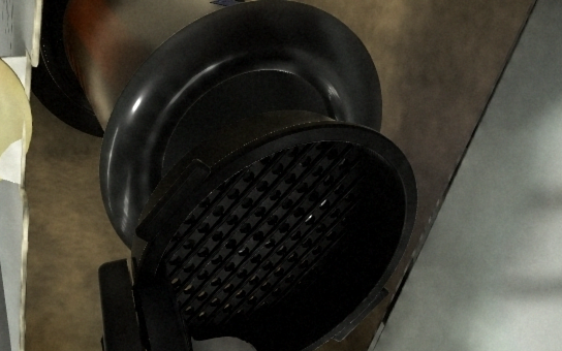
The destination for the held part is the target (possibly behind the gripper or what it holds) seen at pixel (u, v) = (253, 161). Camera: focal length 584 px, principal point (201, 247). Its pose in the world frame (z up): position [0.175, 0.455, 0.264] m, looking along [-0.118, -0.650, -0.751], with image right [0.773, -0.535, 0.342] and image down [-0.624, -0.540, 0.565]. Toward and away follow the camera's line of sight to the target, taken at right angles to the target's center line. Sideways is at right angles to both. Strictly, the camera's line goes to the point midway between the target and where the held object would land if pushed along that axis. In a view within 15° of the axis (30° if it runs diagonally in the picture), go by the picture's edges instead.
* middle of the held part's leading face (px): (252, 230)
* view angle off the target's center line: 37.5 degrees
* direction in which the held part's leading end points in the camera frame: [-0.35, -0.57, 0.74]
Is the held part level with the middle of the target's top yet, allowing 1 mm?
no
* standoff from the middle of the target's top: 19.6 mm
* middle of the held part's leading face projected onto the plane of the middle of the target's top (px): (223, 191)
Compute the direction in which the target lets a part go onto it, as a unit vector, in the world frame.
[0.00, 0.00, -1.00]
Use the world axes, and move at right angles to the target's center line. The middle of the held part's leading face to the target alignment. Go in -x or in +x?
+x
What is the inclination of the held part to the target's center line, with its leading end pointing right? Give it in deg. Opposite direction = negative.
0.0
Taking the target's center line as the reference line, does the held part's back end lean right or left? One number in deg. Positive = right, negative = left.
0.0
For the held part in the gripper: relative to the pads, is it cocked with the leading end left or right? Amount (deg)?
left, 8.0 degrees
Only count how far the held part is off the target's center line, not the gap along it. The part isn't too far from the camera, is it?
Yes, it is.
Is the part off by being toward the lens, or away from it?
Away from the lens, 1.3 mm.
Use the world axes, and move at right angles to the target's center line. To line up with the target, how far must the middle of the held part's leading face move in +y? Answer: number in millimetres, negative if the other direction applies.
1.4
